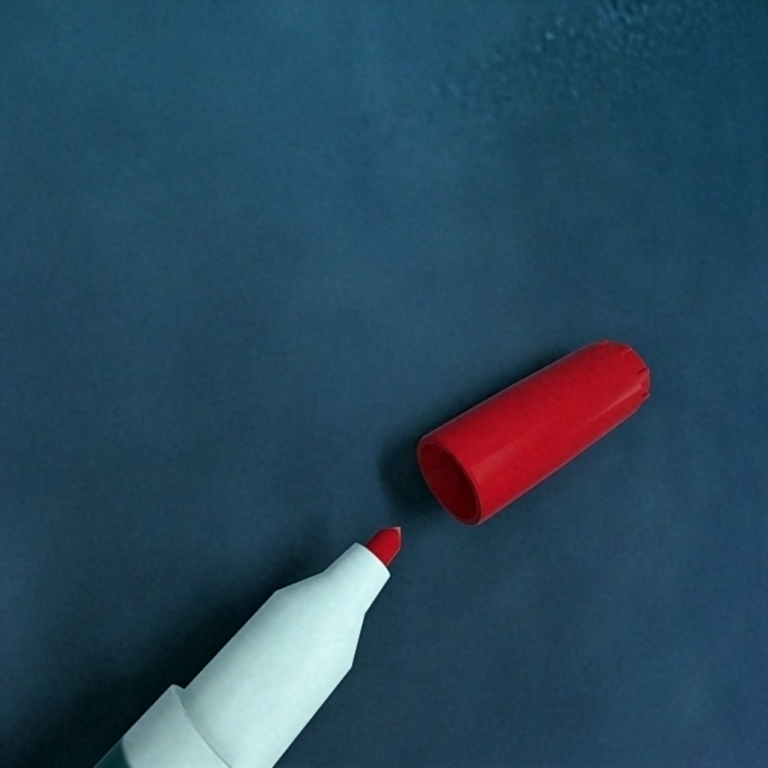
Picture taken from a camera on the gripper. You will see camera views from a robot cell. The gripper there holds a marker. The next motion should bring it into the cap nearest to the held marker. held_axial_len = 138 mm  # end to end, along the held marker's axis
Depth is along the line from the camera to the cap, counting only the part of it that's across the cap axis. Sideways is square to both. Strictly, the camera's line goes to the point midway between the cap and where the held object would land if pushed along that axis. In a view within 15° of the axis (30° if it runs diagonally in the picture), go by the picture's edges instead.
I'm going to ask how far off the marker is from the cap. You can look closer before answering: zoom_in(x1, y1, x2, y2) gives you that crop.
zoom_in(150, 298, 620, 768)
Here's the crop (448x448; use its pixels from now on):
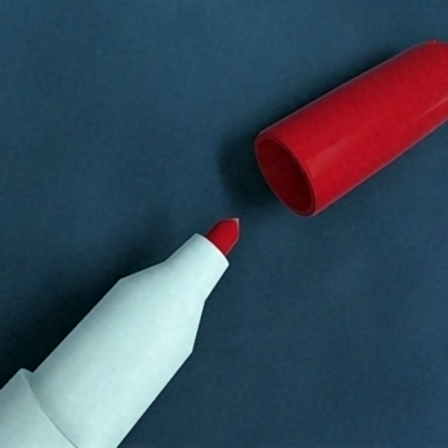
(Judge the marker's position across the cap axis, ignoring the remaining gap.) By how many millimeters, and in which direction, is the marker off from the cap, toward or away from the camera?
4 mm toward the camera
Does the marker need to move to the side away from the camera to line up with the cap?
Yes
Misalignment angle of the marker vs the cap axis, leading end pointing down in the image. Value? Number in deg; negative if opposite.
-15
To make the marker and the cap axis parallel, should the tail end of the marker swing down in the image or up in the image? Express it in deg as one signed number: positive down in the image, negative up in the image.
-15
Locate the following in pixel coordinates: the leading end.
(238, 218)
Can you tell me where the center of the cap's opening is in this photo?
(283, 175)
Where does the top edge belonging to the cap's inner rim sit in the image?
(261, 140)
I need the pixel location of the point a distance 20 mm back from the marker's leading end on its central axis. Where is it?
(147, 323)
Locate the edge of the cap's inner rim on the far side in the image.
(270, 183)
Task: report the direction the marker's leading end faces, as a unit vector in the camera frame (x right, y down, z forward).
[0.65, -0.62, 0.44]
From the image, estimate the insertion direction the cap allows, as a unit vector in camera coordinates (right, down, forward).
[0.82, -0.42, 0.40]
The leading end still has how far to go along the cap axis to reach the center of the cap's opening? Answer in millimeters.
12 mm
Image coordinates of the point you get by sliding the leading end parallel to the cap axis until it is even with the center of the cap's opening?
(298, 179)
